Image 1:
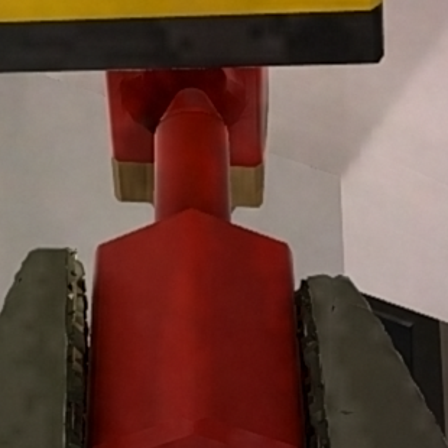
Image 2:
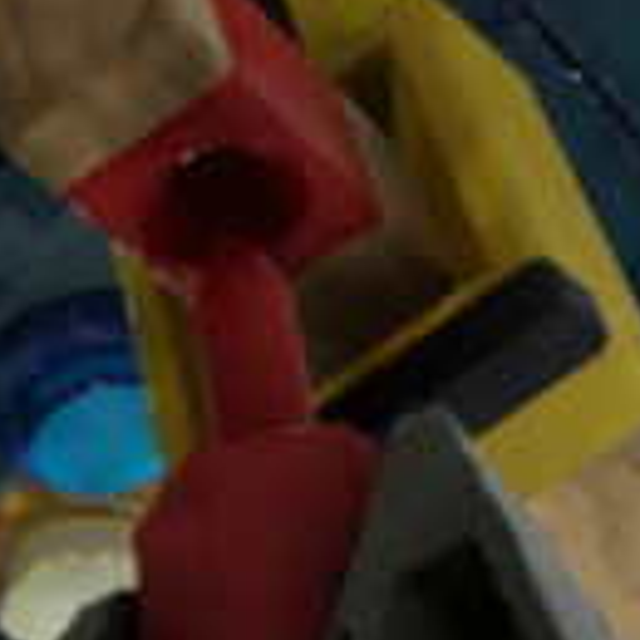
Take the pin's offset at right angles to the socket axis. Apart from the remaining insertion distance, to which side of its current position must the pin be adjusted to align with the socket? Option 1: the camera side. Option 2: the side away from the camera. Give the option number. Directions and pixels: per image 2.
1
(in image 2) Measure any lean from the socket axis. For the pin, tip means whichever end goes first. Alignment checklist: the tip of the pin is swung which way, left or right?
right
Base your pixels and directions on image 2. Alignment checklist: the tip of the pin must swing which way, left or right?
left
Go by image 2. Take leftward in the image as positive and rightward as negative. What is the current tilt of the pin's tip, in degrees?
-5°
